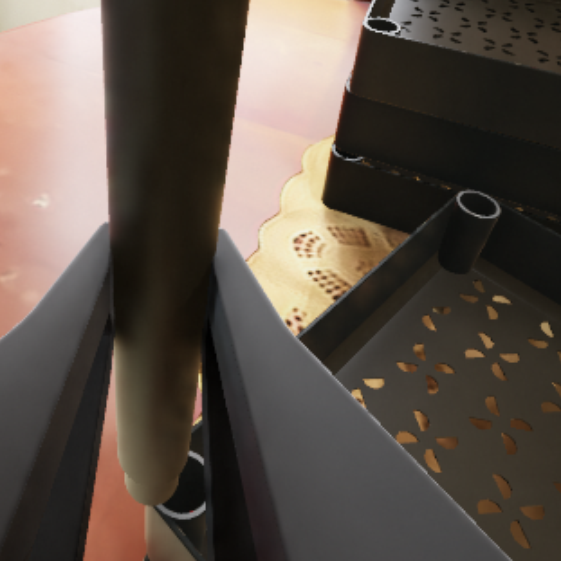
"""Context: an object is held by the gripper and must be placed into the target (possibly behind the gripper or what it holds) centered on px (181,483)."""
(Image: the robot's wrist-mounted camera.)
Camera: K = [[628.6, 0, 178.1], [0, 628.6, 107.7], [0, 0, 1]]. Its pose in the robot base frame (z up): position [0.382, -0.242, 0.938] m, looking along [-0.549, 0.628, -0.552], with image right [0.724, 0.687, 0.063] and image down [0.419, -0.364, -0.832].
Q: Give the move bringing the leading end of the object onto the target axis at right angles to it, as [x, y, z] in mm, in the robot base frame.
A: [4.7, 6.5, 0.0]

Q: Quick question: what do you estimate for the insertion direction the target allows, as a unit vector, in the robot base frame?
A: [0.00, 0.00, -1.00]

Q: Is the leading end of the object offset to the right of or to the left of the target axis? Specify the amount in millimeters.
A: 7.8 mm left

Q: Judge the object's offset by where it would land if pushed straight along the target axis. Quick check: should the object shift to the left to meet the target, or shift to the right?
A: It should shift to the right.

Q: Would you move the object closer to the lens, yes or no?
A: No

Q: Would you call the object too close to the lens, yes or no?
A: Yes

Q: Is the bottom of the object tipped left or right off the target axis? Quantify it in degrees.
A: 0.3° right

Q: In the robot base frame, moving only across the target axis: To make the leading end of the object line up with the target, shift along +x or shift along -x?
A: +x

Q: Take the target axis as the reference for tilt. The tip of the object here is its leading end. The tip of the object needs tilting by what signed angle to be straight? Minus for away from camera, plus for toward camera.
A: +6.3°

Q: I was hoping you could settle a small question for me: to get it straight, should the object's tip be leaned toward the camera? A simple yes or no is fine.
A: Yes

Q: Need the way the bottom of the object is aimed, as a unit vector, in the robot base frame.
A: [-0.06, 0.09, -0.99]

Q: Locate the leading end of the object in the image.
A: [151, 476]

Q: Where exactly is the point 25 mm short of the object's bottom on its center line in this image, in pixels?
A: [153, 433]

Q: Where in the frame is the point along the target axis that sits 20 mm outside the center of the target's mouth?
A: [187, 441]

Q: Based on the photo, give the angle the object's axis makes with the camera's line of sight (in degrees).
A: 19.8

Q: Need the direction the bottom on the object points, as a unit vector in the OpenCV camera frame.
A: [-0.05, 0.77, 0.64]

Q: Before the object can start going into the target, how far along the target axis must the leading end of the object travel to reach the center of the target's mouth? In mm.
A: 5.7 mm

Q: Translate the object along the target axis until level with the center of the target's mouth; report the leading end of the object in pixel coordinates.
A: [150, 488]
